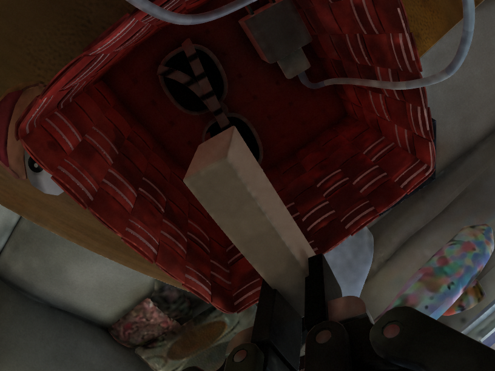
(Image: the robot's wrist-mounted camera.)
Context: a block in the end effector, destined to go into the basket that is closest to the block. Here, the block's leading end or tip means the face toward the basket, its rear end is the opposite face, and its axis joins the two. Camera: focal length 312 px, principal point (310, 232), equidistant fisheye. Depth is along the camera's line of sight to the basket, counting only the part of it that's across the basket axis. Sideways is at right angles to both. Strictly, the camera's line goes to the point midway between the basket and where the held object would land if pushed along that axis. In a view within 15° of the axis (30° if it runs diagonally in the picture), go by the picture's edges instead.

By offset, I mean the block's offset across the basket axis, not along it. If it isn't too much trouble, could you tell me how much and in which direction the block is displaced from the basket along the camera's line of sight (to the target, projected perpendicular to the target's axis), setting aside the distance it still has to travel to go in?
23.9 mm away from the camera
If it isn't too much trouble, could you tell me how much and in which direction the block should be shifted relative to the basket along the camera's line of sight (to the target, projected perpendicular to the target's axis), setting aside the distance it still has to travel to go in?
23.9 mm toward the camera
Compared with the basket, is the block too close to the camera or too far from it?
Too far
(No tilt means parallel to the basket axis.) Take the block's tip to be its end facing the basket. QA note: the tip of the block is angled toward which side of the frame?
Right
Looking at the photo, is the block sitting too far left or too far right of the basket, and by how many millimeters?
Too far left, 13.8 mm
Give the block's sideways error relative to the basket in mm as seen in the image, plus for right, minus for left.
-13.8 mm
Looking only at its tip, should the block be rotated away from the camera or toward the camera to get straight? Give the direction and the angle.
Toward the camera, 6°
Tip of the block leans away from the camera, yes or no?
Yes
